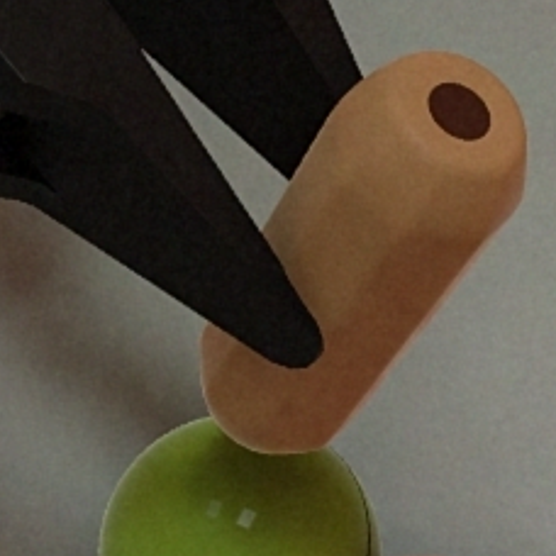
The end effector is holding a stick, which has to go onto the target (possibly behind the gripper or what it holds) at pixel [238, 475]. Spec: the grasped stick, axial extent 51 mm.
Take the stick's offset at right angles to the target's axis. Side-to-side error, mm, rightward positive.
3 mm
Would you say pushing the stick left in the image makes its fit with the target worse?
No
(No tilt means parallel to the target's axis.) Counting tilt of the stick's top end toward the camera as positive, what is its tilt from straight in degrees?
5.4°
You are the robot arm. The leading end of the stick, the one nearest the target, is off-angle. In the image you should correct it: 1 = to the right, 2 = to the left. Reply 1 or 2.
1
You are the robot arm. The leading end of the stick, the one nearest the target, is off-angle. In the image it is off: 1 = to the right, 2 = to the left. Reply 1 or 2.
2
